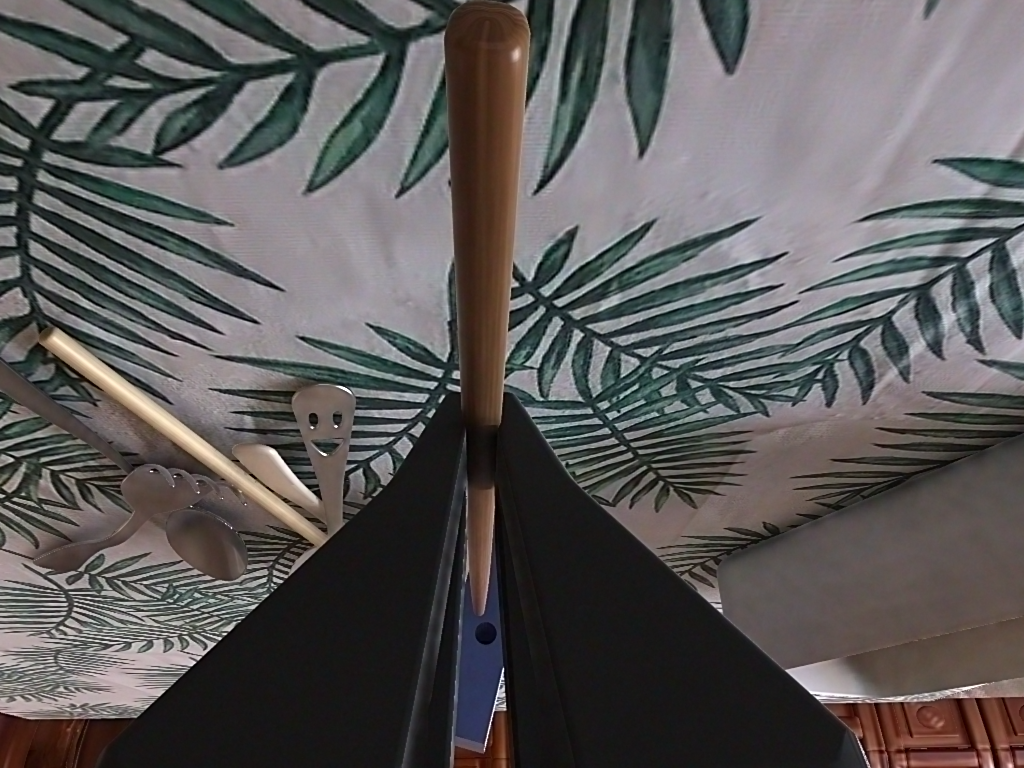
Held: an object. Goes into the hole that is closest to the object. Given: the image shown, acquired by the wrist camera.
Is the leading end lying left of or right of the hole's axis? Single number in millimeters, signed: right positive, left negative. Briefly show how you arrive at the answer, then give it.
Leading end at (478, 611), hole at (485, 633)
Gap along the axis ≈ 4.9 mm
Pushed straight in, it lands at (478, 614)
Its miss has a component of 7.4 px left
Scale that way ≈ 2.94 px/mm
Offset = 7.4 / 2.94 = 2.5 mm
So: -2.5

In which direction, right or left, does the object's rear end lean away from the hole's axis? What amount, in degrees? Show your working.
Leading end at (478, 611)
50 mm back along its center line: (479, 579)
If it were straight, that would be at (480, 565)
The difference has a component of 0.8 px left
At about 3.63 px/mm, that's 0.8 / 3.63 = 0.2 mm
Its rear end leans asin(0.2 / 50) = 0° that way
So: 0 degrees

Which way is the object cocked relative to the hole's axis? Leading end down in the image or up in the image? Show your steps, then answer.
Leading end at (478, 611)
50 mm back along its center line: (479, 579)
If it were straight, that would be at (480, 565)
The difference has a component of 14.5 px down in the image
At about 3.59 px/mm, that's 14.5 / 3.59 = 4.0 mm
Its rear end leans asin(4.0 / 50) = 5° that way, so its leading end points up in the image
So: Up

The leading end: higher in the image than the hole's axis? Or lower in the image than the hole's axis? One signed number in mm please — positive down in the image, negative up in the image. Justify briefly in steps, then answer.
Leading end at (478, 611), hole at (485, 633)
Gap along the axis ≈ 4.9 mm
Pushed straight in, it lands at (478, 614)
Its miss has a component of 18.5 px up in the image
Scale that way ≈ 3.02 px/mm
Offset = 18.5 / 3.02 = 6.1 mm
So: -6.1

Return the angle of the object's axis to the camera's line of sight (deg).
9 degrees

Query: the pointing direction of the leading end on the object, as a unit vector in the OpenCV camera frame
[-0.04, 0.46, 0.89]

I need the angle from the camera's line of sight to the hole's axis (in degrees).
12 degrees

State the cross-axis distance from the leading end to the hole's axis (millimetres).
6.6 mm
